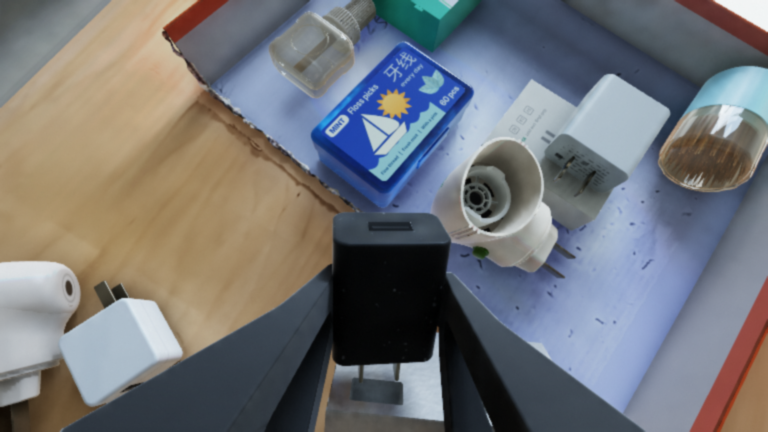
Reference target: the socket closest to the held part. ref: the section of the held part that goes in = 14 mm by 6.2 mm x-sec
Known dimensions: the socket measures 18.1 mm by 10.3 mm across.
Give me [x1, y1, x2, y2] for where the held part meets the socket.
[240, 220, 440, 420]
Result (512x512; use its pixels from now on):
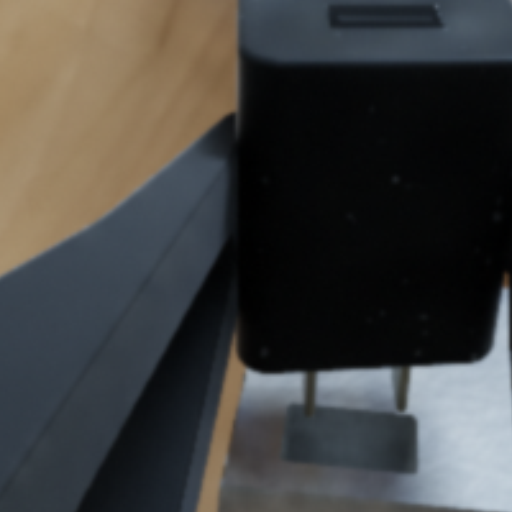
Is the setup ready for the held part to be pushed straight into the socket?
No. Tilt the held part's back end 7° further from the camera, pivoting on its leading end. Turn it 9° clockwise, as seen from its back end. Shift the held part 4.8 mm nearer to the camera. Then guide it straight in.
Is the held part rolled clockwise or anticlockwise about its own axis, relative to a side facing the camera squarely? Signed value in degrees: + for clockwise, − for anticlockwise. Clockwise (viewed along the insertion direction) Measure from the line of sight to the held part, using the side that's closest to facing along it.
-10
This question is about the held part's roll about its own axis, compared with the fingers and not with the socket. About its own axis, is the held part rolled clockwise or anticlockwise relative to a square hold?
anticlockwise
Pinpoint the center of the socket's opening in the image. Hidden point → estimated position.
(350, 437)
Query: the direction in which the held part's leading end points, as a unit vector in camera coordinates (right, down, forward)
[-0.07, 0.90, 0.42]
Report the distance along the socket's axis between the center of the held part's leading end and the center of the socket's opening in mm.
2.2 mm
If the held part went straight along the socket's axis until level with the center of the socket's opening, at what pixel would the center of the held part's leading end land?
(352, 410)
